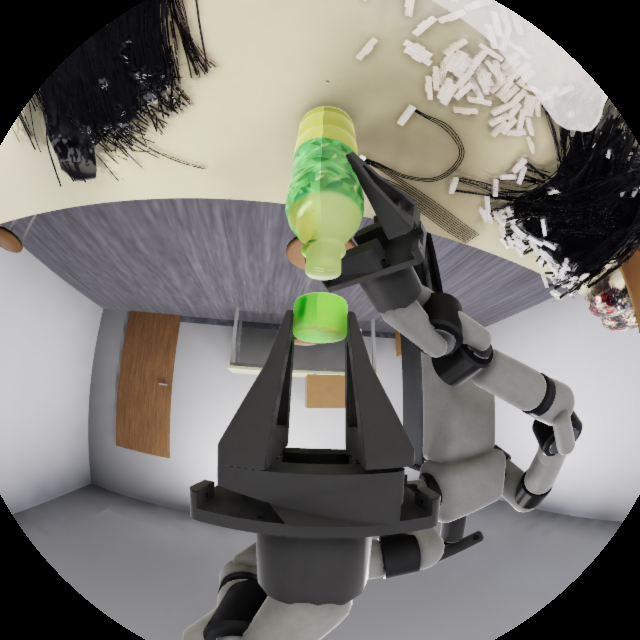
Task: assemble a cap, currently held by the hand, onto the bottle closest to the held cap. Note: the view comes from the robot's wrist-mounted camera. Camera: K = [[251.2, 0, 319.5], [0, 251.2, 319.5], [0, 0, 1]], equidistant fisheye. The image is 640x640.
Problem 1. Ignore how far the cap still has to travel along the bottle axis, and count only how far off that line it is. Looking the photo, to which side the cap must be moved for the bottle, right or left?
Right
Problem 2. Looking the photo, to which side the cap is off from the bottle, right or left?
Left
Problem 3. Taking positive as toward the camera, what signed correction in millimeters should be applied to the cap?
-16 mm
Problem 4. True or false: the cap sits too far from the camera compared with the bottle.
False
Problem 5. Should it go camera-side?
No.
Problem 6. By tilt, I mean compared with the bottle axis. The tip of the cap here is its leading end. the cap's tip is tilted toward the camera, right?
no
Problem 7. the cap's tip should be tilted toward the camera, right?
yes
